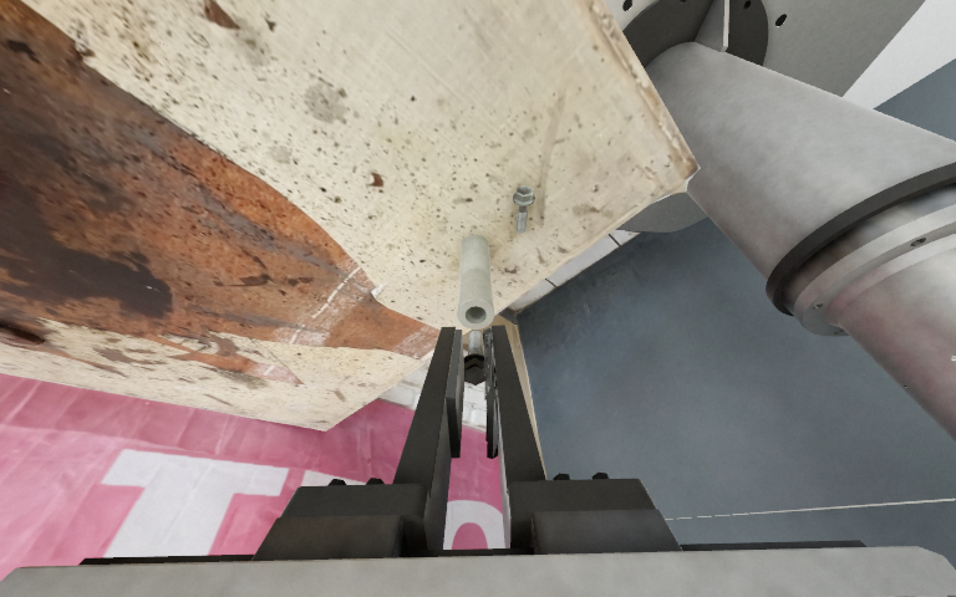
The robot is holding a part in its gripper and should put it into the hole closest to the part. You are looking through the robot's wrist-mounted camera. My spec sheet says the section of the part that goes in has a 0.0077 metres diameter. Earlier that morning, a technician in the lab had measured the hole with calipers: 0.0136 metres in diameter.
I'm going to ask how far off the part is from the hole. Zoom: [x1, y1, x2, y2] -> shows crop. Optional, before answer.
[410, 250, 540, 380]
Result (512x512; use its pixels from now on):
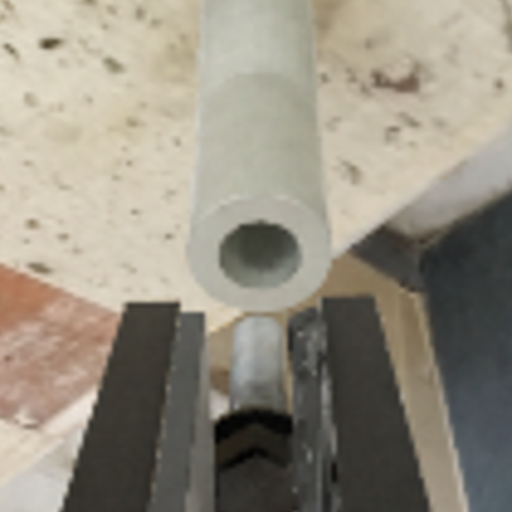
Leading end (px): (258,338)
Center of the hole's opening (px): (259,256)
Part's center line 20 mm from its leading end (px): (257,413)
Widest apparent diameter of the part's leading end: 52 px
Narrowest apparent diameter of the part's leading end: 45 px
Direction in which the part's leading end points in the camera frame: [0.00, -0.38, 0.93]
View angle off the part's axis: 29.6°
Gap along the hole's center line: 17 mm
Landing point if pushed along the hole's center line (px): (258,270)
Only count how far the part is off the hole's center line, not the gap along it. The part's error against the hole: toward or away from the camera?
Away
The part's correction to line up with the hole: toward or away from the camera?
Toward
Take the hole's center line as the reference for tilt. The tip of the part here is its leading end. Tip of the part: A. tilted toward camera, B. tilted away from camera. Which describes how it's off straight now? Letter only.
B
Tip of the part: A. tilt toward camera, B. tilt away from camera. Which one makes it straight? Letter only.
A
